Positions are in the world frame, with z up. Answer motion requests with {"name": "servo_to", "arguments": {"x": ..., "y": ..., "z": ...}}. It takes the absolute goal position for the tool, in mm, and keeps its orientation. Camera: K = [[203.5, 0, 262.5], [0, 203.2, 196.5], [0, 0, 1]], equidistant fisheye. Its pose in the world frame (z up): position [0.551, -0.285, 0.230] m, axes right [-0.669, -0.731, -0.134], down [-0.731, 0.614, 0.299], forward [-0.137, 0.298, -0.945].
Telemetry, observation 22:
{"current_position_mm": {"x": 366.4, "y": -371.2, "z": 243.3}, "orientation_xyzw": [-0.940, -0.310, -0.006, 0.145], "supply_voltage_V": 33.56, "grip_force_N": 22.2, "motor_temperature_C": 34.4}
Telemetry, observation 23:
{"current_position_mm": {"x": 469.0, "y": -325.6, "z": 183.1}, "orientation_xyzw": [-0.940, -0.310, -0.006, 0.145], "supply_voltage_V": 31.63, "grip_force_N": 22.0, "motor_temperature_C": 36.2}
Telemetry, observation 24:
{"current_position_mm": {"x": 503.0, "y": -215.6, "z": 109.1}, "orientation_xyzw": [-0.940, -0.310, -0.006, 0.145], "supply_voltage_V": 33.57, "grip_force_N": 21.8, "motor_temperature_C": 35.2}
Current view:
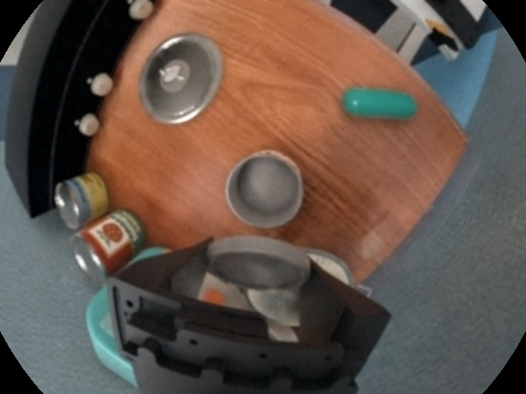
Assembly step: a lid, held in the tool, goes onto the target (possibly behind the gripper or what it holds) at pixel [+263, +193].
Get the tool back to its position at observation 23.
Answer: {"name": "servo_to", "arguments": {"x": 469.0, "y": -325.6, "z": 183.1}}

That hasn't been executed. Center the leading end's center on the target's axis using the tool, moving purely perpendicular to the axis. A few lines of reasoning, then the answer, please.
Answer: Now at {"x": 503.0, "y": -215.6, "z": 109.1}
Move by {"x": 26.3, "y": -21.0, "z": 0.0}
x: 503.0 + 26.3 = 529.3
y: -215.6 - 21.0 = -236.6
z: 109.1 + 0.0 = 109.1
So: {"name": "servo_to", "arguments": {"x": 529.3, "y": -236.6, "z": 109.1}}

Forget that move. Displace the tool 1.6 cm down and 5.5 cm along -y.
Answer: {"name": "servo_to", "arguments": {"x": 503.0, "y": -270.6, "z": 93.1}}
